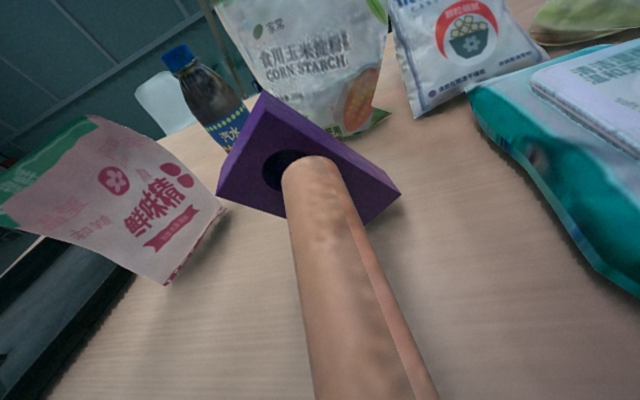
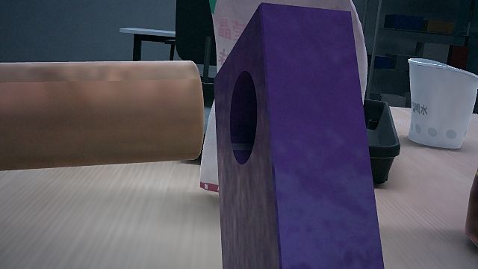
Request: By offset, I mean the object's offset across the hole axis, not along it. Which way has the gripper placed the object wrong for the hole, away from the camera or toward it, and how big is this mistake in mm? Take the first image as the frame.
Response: Toward the camera, 7 mm.
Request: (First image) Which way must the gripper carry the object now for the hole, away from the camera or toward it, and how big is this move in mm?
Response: Away from the camera, 7 mm.
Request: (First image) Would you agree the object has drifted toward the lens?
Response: Yes
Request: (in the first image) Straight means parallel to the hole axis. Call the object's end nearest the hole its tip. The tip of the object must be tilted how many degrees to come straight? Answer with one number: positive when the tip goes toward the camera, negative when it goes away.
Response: -4°
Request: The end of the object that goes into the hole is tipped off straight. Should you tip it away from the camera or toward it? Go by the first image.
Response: away
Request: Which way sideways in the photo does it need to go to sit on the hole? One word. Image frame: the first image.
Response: left
